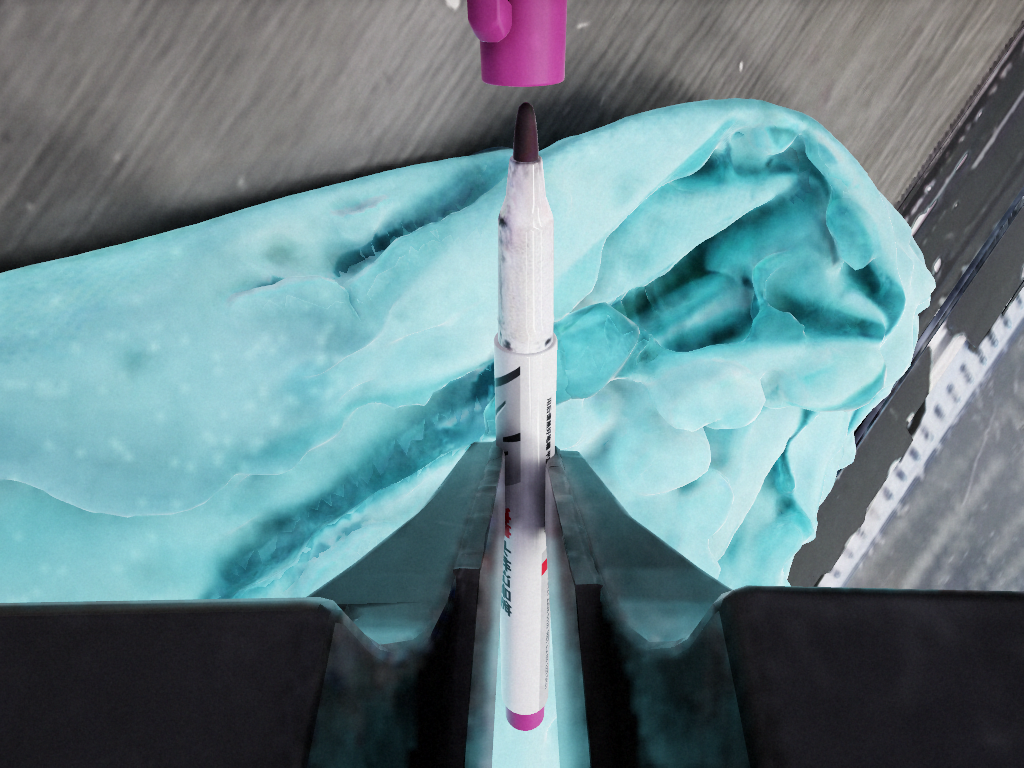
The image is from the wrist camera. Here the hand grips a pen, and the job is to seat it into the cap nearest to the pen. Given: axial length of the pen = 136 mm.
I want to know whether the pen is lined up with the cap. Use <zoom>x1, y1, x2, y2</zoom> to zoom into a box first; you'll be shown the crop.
<zoom>390, 0, 700, 310</zoom>
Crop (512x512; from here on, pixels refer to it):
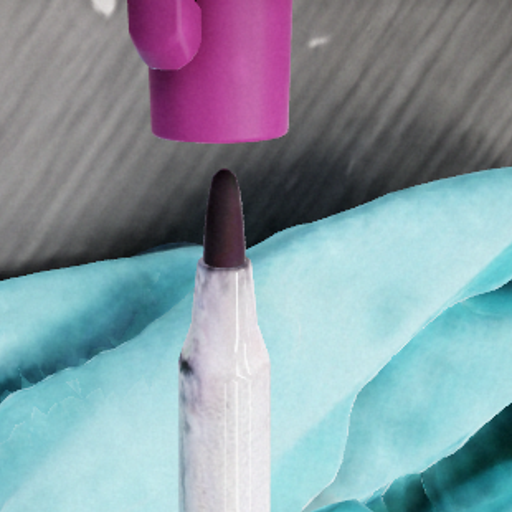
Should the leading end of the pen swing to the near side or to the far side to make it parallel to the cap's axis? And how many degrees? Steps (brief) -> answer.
Leading end at (224, 169)
20 mm back along its center line: (223, 400)
If it were straight, that would be at (224, 411)
The difference has a component of 9.4 px to the far side
At about 3.59 px/mm, that's 9.4 / 3.59 = 2.6 mm
Its back end leans asin(2.6 / 20) = 7° that way, so its leading end points to the near side
Final answer: Far side, 7°
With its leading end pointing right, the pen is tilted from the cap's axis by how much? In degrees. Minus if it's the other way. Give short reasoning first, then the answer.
Leading end at (224, 169)
20 mm back along its center line: (223, 400)
If it were straight, that would be at (224, 411)
The difference has a component of 0.7 px left
At about 11.47 px/mm, that's 0.7 / 11.47 = 0.1 mm
Its back end leans asin(0.1 / 20) = 0° that way
Final answer: 0
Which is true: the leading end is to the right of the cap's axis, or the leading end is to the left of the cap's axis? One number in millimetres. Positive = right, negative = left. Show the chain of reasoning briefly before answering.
Leading end at (224, 169), cap at (219, 133)
Gap along the axis ≈ 2.7 mm
Pushed straight in, it lands at (224, 134)
Its miss has a component of 4.9 px right
Scale that way ≈ 12.71 px/mm
Offset = 4.9 / 12.71 = 0.4 mm
Final answer: 0.4
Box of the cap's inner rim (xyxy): [162, 126, 277, 142]
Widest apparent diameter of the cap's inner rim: 115 px
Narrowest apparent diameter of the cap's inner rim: 16 px
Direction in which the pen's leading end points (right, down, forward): [-0.01, -0.82, -0.57]
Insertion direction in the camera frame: [-0.01, -0.89, -0.46]
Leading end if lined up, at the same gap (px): (219, 169)
